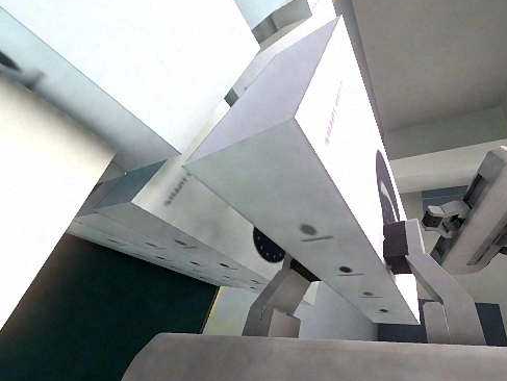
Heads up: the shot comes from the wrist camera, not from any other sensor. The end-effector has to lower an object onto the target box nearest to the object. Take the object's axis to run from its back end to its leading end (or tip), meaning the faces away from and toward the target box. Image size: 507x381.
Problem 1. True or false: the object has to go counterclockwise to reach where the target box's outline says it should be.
True.
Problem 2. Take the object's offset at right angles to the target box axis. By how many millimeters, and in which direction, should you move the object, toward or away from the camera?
11.9 mm away from the camera
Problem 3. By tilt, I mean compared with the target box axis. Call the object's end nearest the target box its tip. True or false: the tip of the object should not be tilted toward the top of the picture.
False
